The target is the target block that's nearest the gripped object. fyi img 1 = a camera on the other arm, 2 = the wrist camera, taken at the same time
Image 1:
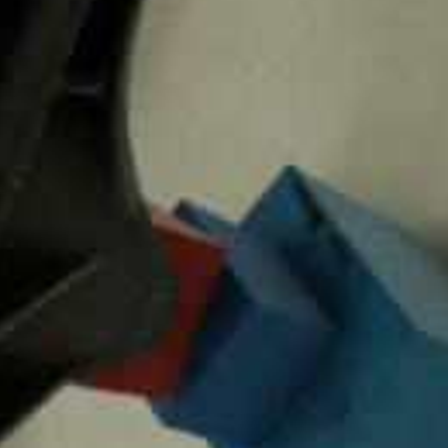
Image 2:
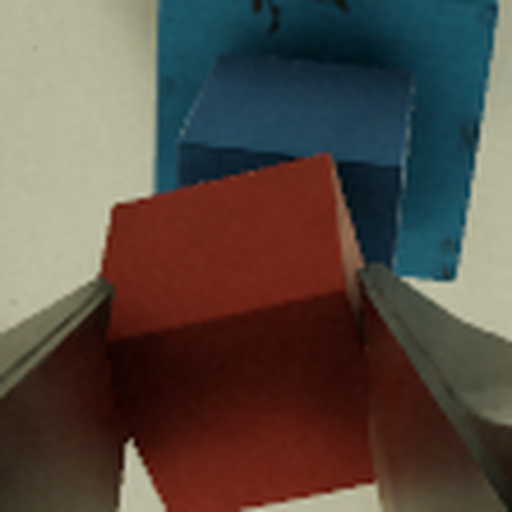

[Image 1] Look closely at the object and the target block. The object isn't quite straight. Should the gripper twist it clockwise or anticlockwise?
clockwise
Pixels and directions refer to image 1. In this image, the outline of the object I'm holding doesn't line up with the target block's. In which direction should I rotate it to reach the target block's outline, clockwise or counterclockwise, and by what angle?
Clockwise, 18°.
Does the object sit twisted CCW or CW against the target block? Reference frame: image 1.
It sits twisted 18° CCW.
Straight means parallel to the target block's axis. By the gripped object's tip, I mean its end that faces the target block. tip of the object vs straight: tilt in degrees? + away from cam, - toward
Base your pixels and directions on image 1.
+9°
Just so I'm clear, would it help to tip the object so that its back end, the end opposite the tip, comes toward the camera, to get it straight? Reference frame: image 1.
No
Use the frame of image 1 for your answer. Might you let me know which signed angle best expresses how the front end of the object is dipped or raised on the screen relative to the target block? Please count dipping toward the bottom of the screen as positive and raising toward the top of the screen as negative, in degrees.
-5°
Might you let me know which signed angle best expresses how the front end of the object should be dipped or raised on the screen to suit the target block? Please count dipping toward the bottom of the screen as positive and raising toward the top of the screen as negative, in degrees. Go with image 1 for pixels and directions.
+5°
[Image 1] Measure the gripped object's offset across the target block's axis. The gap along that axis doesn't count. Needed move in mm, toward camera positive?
3.1 mm
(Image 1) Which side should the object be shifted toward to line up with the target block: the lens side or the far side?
the lens side
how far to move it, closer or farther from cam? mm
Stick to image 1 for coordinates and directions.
closer, 3.1 mm
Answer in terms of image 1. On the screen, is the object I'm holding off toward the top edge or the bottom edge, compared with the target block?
top
